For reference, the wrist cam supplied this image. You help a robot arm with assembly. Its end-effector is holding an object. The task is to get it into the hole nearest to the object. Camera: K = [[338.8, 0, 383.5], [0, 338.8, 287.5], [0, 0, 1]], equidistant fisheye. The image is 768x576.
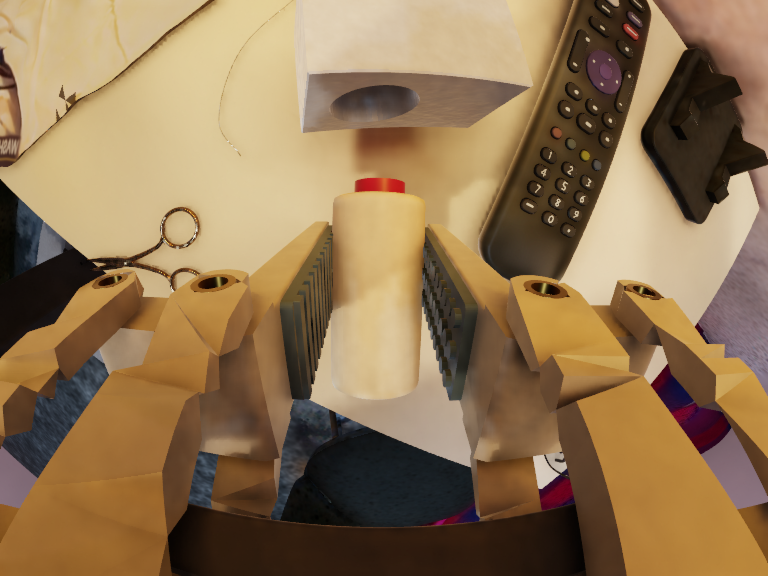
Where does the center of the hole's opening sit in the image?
x=374, y=105
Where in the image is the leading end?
x=379, y=183
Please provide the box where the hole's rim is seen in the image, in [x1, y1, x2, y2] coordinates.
[329, 85, 419, 122]
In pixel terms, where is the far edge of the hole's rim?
x=376, y=121
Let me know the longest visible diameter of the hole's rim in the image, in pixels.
91 px
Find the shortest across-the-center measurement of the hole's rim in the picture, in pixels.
35 px
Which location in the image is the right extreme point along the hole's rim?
x=419, y=100
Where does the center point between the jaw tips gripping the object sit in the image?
x=377, y=257
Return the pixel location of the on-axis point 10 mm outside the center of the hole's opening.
x=379, y=136
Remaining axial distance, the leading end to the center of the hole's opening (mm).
24.4 mm
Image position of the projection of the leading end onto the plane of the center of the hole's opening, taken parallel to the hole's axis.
x=368, y=103
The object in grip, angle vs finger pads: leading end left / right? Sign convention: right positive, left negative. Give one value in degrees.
0
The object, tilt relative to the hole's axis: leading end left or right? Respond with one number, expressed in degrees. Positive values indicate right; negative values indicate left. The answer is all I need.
9
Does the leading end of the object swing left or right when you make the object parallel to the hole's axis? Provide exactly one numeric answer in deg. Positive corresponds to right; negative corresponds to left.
-9
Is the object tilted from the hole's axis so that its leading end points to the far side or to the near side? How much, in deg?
Far side, 1°
